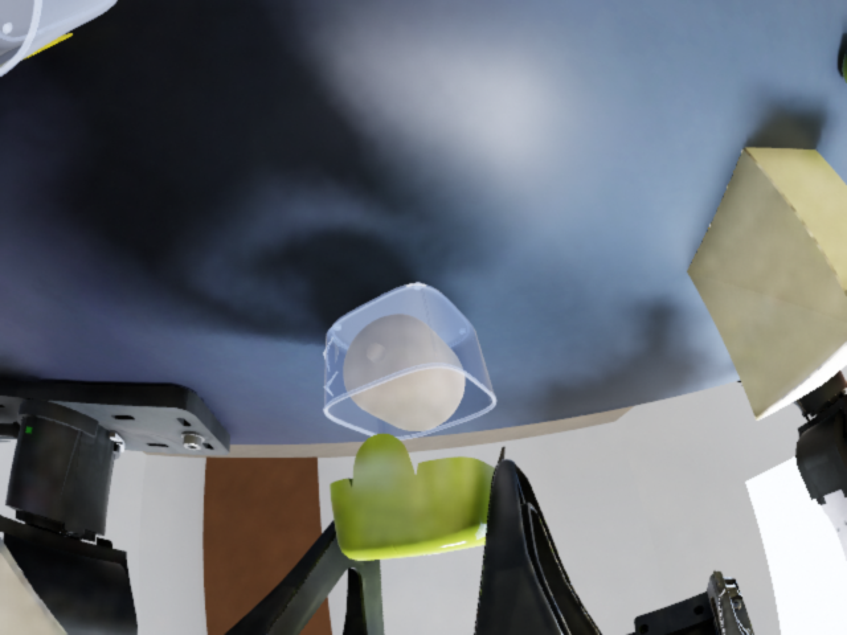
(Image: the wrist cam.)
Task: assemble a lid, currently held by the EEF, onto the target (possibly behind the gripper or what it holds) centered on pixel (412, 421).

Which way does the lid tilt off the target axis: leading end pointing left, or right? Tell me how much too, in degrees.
0 degrees
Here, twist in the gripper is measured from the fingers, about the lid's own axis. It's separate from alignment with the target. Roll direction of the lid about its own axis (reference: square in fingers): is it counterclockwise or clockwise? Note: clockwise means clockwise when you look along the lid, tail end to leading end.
clockwise
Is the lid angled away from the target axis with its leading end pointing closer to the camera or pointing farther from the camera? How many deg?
closer, 1 degree
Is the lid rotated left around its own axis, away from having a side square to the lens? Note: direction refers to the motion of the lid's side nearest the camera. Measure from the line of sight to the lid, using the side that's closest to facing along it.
yes
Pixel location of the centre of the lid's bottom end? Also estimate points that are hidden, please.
[416, 452]
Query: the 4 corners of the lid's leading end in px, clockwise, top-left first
[362, 437], [392, 430], [455, 461], [432, 467]
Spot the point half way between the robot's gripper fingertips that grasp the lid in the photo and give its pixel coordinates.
[428, 497]
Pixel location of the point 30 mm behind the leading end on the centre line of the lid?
[431, 551]
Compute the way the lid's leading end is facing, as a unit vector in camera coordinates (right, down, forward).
[-0.14, -0.81, 0.58]
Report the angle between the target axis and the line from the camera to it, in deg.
69 degrees
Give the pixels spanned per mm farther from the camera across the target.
1.2
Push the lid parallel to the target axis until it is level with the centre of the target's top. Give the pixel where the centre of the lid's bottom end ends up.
[412, 421]
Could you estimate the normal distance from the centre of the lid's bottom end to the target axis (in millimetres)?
0.2 mm
